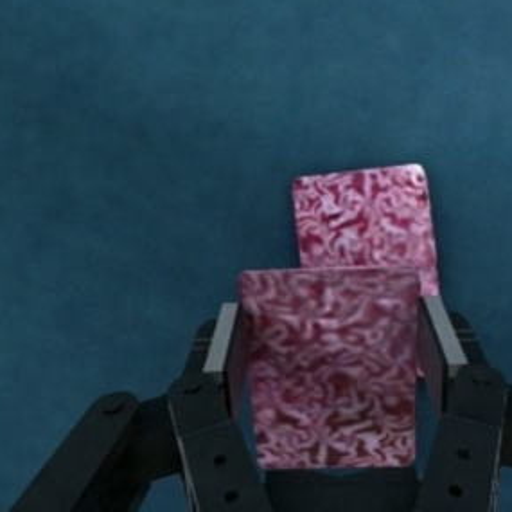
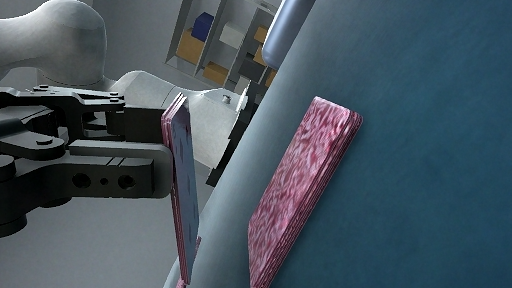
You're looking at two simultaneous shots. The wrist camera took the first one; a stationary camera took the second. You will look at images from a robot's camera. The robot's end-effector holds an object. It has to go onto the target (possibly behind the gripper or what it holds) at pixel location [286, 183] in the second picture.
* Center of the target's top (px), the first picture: (369, 273)
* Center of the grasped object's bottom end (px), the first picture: (334, 372)
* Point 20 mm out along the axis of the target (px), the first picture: (369, 280)
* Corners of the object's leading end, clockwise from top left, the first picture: (238, 272), (418, 262), (415, 458), (264, 464)
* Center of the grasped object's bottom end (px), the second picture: (188, 184)
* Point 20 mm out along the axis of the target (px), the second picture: (249, 166)
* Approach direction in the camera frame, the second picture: [0.90, 0.41, 0.15]
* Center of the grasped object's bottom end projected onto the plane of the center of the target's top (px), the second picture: (260, 213)
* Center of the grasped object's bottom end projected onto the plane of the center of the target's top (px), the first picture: (340, 341)
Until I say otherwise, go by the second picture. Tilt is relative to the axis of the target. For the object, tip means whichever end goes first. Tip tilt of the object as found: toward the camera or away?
As found, the tip is tilted 7° toward the camera.
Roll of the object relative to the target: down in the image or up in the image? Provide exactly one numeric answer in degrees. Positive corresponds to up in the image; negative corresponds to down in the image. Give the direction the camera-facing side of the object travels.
-4
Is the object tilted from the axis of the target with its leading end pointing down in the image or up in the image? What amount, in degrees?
Up, 26°
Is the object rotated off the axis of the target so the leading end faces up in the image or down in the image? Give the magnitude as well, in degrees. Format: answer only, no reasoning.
Up, 26°
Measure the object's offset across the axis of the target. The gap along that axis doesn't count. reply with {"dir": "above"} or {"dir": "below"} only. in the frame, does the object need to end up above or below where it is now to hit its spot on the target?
{"dir": "above"}
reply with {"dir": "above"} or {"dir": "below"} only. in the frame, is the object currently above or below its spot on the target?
{"dir": "below"}
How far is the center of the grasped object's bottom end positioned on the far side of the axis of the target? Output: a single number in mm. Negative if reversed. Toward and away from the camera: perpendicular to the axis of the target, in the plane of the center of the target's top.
+24
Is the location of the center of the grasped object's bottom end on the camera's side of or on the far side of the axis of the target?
Far side
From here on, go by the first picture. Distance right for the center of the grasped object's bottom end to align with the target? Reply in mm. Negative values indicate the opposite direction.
+12
